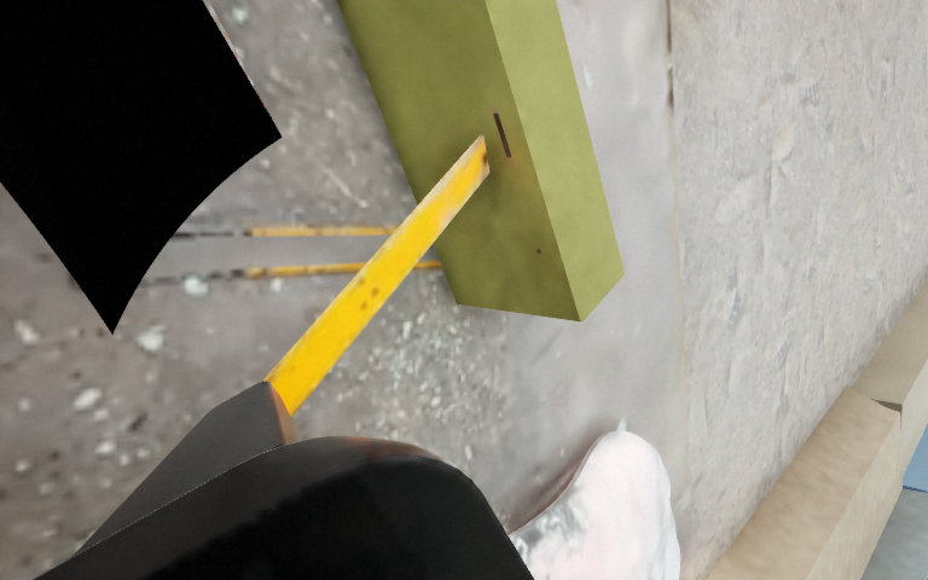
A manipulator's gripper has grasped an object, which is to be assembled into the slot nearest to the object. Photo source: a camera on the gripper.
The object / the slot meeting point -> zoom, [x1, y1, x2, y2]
[350, 90, 520, 260]
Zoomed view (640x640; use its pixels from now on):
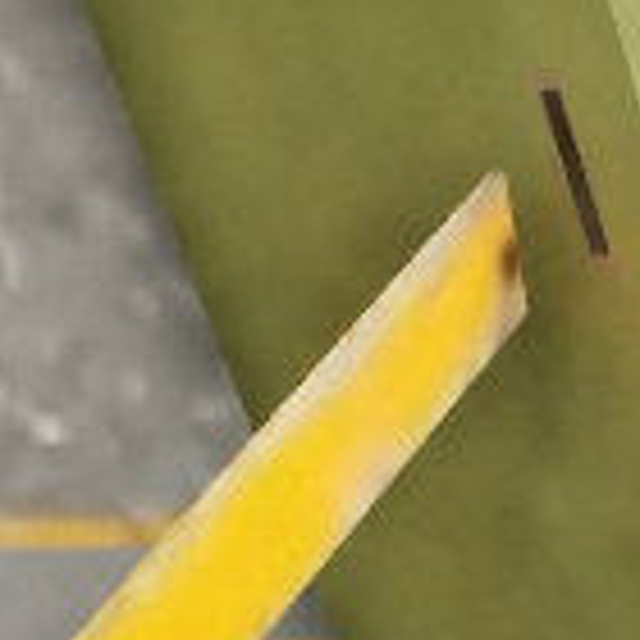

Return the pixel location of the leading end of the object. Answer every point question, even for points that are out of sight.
(511, 241)

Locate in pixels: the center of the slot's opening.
(575, 174)

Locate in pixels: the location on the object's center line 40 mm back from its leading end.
(236, 570)

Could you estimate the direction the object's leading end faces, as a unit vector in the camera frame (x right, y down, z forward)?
[0.43, -0.63, 0.64]

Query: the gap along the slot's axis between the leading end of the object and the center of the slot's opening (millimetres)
2.9 mm

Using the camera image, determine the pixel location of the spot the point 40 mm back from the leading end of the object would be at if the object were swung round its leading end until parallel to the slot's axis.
(123, 517)

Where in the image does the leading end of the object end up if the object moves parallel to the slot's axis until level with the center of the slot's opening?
(535, 224)

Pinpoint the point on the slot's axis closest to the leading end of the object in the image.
(551, 191)

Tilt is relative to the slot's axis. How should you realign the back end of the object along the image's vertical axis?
Tilt it up

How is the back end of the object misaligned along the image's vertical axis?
Tilted down

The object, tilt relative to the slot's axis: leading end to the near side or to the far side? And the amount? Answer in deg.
Far side, 8 deg

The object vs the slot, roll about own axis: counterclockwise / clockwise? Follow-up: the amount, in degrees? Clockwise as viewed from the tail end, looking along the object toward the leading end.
Clockwise, 14 deg

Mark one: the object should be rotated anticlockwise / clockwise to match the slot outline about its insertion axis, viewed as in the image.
anticlockwise

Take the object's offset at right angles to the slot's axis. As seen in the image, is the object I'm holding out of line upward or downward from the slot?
downward

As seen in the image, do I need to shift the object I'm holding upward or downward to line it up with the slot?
upward

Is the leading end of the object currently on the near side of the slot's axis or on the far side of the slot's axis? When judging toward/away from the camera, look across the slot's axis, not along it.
Far side
